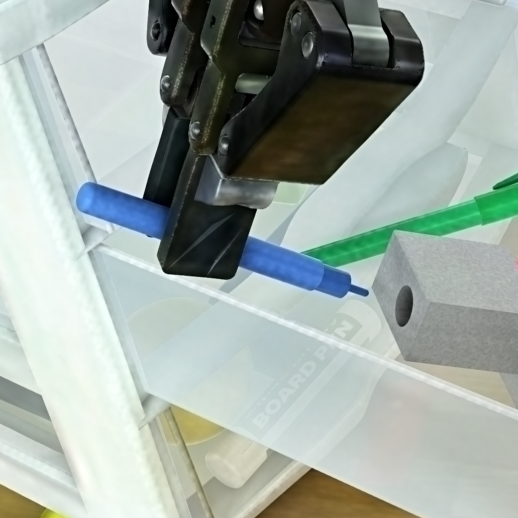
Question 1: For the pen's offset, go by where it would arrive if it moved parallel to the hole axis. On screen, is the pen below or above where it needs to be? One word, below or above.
above
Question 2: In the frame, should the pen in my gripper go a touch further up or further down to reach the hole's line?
down
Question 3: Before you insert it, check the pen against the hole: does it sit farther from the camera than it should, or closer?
Closer
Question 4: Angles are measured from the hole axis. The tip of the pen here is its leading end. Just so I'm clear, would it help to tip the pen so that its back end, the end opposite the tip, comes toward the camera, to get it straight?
No
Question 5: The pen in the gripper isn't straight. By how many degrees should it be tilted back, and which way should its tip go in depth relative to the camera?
12.7°, tip toward the camera
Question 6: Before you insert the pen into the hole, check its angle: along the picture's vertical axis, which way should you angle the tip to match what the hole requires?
Up
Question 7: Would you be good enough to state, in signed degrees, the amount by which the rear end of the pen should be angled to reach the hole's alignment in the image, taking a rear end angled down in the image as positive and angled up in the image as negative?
+9.3°
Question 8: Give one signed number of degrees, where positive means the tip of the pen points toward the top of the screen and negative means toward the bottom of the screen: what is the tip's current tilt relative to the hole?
-9.3
